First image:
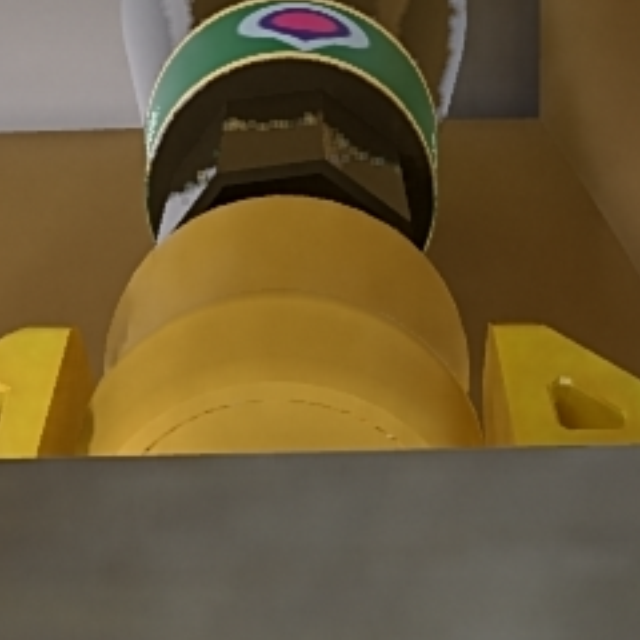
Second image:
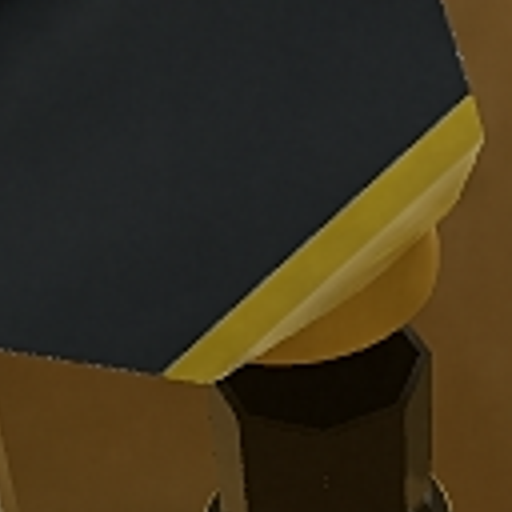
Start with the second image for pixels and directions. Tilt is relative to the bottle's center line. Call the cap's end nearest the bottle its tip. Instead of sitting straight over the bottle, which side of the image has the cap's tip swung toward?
Right

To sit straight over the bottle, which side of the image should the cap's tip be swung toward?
Left

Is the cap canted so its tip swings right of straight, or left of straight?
Right

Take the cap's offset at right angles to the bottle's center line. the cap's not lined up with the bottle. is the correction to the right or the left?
to the right

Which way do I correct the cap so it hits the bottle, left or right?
right
